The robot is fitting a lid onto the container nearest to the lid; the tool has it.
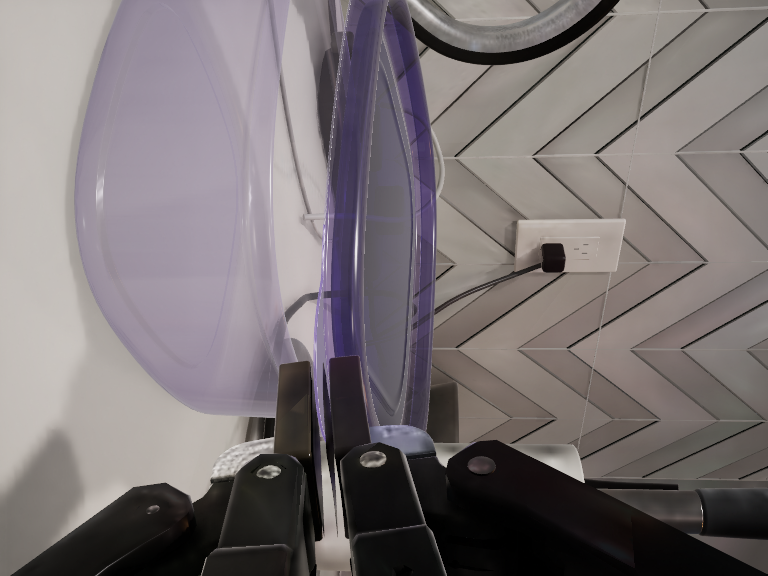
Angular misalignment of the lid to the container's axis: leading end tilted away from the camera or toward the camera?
away

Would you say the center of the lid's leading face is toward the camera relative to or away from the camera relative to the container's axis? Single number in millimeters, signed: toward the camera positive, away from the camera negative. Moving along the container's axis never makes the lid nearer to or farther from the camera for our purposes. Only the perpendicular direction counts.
-1.7
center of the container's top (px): (332, 192)
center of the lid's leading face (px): (385, 246)
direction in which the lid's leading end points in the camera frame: [-0.98, 0.00, 0.18]
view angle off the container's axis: 81°
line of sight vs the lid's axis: 80°

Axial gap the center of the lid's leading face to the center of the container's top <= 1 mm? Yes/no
no
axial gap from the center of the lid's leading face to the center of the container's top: 19.3 mm
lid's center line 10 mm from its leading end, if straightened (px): (411, 246)
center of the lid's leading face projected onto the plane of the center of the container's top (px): (334, 247)
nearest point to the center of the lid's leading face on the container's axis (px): (383, 191)
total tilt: 5°
